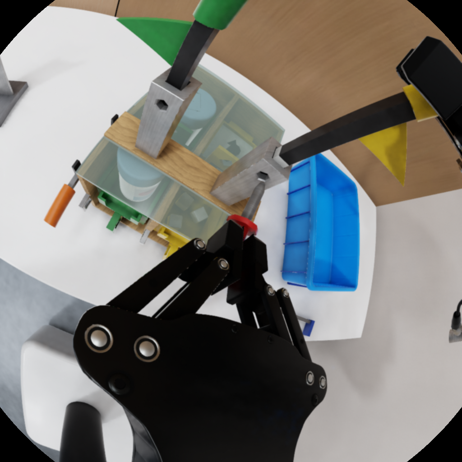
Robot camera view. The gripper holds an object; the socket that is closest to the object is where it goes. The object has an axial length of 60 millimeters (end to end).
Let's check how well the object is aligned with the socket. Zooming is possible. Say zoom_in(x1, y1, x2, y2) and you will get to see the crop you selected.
zoom_in(200, 140, 300, 240)
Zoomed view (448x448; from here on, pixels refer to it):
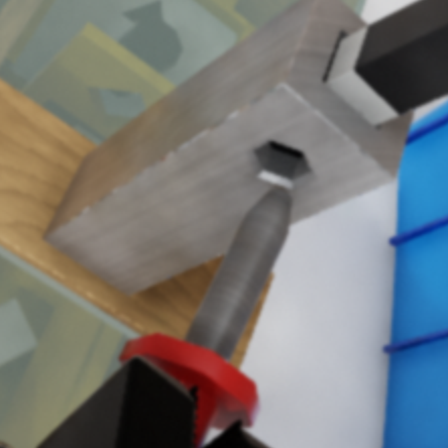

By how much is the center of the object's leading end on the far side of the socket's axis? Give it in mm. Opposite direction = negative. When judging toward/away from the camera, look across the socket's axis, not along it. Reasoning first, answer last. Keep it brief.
Leading end at [280, 195], socket at [280, 164]
Gap along the axis ≈ 5.3 mm
Pushed straight in, it lands at [292, 165]
Its miss has a component of 3.6 px toward the camera
Scale that way ≈ 4.56 px/mm
Offset = 3.6 / 4.56 = 0.8 mm
Final answer: -0.8

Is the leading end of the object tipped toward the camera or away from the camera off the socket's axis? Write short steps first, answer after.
If it were straight, the object would be seen about 55° from end-on
It's seen about 57° from end-on
Its rear end leans 57 - 55 = 2° away from the camera, so its leading end points toward the camera
Final answer: toward

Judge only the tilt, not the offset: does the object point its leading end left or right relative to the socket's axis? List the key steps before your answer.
Leading end at [280, 195]
20 mm back along its center line: [219, 322]
If it were straight, that would be at [231, 325]
The difference has a component of 12.3 px left
At about 8.48 px/mm, that's 12.3 / 8.48 = 1.5 mm
Its rear end leans asin(1.5 / 20) = 4° that way, so its leading end points right
Final answer: right

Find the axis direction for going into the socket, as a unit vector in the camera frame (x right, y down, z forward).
[0.36, -0.87, 0.33]

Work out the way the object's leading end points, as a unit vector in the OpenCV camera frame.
[0.43, -0.85, 0.30]
